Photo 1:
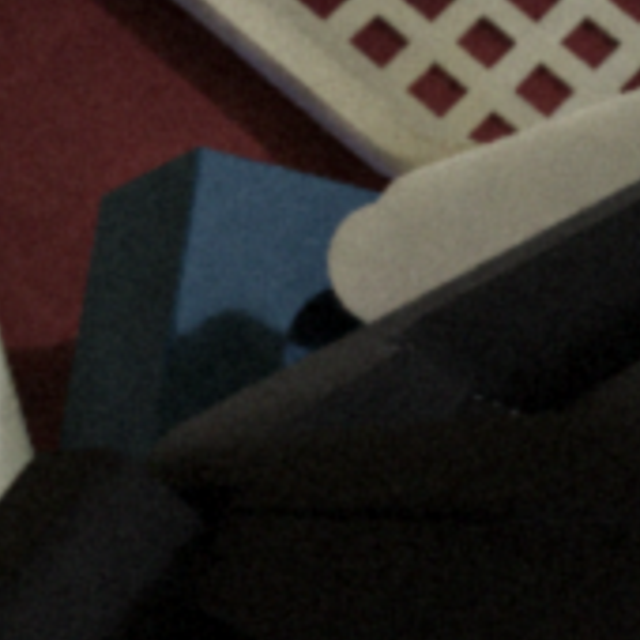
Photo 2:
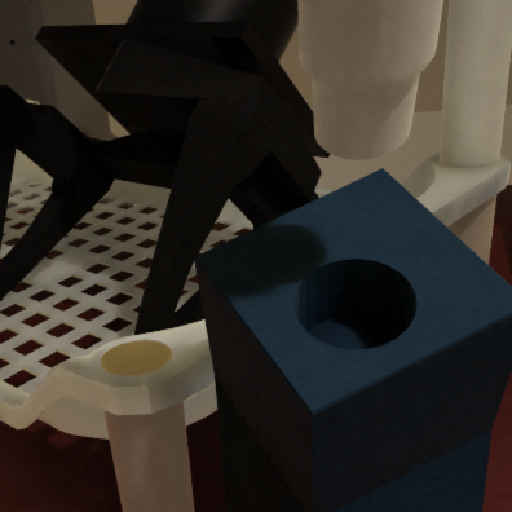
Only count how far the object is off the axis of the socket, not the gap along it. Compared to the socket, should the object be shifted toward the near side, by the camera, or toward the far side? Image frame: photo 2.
Toward the near side, 13 mm.

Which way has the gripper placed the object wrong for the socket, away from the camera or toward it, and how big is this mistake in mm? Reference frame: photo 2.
Away from the camera, 13 mm.

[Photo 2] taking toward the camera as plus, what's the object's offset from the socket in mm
-13 mm
